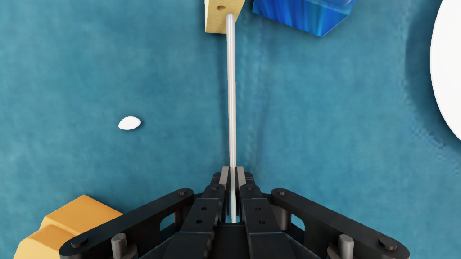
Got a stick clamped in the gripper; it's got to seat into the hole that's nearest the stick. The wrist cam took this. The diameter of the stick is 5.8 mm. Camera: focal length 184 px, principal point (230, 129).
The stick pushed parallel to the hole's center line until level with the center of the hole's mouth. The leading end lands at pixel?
(230, 11)
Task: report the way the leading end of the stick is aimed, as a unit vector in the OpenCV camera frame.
[-0.02, -0.97, -0.25]
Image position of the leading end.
(230, 14)
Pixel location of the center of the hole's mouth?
(221, 8)
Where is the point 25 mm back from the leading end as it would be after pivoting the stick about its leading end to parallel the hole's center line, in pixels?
(230, 53)
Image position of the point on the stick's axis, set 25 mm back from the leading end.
(231, 54)
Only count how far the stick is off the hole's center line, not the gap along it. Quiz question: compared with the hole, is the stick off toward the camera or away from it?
Away from it
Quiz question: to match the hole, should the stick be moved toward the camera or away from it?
Toward it
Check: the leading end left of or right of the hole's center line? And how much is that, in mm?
6 mm right
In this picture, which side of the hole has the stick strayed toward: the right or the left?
It has strayed toward the right.
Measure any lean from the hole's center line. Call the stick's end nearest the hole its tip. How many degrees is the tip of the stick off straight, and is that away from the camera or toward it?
8°, toward the camera
